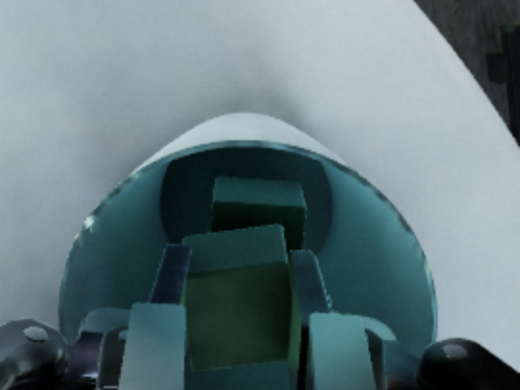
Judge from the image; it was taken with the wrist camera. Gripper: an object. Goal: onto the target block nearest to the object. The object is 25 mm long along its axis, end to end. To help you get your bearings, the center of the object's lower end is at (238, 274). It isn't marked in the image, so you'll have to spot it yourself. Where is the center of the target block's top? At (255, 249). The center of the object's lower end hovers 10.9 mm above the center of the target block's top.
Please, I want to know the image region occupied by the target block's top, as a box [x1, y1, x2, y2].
[205, 201, 308, 295]
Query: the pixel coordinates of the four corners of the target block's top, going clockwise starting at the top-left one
(212, 201), (308, 207), (297, 295), (205, 288)
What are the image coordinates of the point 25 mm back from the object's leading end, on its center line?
(238, 320)
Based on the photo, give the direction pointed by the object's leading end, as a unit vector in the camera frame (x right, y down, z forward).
[0.09, -0.18, 0.98]
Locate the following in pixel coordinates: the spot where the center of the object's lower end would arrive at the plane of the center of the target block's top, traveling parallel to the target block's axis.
(239, 258)
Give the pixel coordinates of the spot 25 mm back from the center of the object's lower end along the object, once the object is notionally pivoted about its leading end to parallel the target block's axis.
(238, 318)
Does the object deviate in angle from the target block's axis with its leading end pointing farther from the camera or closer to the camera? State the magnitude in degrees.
closer, 1 degree
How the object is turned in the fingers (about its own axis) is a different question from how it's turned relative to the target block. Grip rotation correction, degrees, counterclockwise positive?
-12°
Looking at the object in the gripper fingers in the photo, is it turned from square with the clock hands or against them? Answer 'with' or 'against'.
against
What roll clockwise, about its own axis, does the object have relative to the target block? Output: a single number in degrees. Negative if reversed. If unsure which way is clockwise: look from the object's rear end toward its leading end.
-13
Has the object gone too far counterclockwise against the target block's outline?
Yes
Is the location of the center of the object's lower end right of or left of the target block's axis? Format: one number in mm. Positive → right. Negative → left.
-5
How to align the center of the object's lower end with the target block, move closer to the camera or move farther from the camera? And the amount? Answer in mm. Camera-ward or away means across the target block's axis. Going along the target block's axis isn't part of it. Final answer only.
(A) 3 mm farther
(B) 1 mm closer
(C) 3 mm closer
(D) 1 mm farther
C
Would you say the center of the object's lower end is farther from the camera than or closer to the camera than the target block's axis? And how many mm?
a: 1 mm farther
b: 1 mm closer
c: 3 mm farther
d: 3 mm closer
c
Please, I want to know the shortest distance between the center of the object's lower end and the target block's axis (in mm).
5 mm
